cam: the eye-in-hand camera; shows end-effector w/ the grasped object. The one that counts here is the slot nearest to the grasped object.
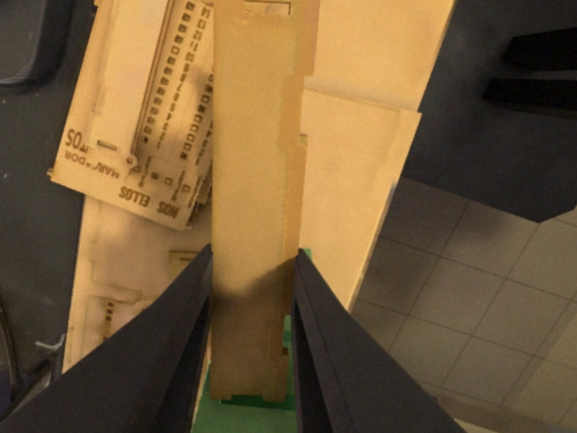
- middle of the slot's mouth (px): (260, 399)
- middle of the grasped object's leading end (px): (247, 396)
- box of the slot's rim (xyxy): [217, 387, 301, 412]
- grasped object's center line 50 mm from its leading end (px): (253, 272)
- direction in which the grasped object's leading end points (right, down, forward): [-0.05, 0.97, 0.25]
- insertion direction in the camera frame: [-0.06, 0.97, 0.23]
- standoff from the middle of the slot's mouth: 1.5 mm
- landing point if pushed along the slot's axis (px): (247, 399)
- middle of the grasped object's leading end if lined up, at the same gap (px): (260, 395)
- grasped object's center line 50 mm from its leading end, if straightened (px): (254, 270)
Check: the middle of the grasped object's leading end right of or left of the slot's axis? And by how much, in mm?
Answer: left, 4.6 mm
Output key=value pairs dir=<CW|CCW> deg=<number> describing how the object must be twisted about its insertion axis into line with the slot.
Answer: dir=CW deg=3
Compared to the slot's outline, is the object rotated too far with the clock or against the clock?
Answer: against
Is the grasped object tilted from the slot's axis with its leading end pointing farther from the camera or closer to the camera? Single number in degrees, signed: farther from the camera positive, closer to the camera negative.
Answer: 1
